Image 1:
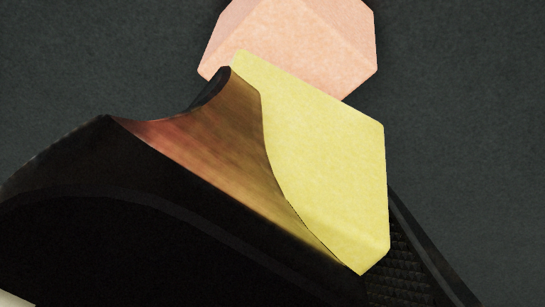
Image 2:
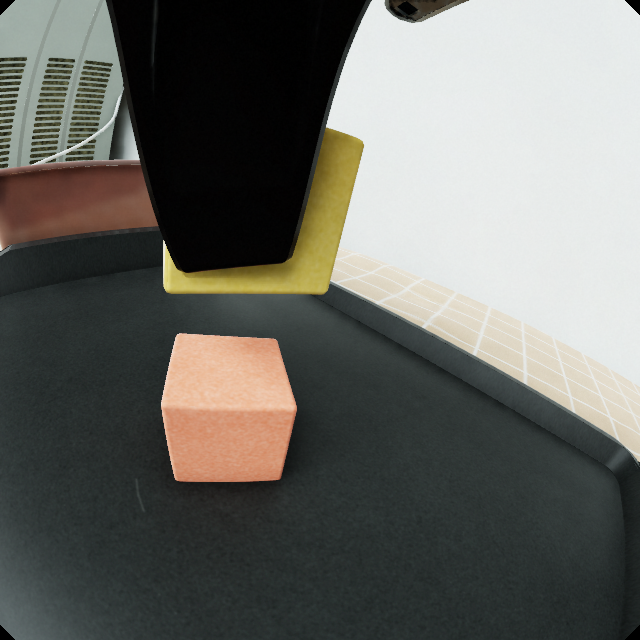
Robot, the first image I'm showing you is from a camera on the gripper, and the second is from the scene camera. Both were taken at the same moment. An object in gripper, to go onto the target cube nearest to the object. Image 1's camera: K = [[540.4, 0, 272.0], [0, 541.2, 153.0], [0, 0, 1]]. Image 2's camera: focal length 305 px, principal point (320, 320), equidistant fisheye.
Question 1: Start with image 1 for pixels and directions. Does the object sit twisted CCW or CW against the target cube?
It sits twisted 12° CCW.
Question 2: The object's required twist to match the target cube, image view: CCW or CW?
CW
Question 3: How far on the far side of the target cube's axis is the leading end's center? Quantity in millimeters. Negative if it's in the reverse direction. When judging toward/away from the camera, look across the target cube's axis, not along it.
0
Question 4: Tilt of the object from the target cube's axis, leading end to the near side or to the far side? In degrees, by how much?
1° to the near side
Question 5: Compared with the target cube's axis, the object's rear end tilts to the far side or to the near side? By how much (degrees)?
1° to the far side
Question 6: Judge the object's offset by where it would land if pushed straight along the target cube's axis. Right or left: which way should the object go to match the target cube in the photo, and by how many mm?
Left, 1 mm
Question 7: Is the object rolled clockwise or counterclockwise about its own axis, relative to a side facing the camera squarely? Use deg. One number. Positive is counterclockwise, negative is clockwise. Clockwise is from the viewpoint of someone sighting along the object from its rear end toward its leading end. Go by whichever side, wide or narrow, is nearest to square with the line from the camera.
-20
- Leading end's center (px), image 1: (274, 139)
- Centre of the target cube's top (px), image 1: (284, 72)
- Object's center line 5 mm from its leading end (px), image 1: (271, 154)
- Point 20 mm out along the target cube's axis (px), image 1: (276, 116)
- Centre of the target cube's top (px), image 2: (228, 365)
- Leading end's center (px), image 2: (233, 267)
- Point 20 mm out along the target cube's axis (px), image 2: (232, 301)
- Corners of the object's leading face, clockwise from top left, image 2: (163, 245), (275, 251), (328, 297), (163, 296)
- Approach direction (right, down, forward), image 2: [-0.21, 0.88, 0.43]
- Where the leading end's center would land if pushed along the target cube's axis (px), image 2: (225, 364)
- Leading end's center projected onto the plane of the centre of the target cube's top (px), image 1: (287, 71)
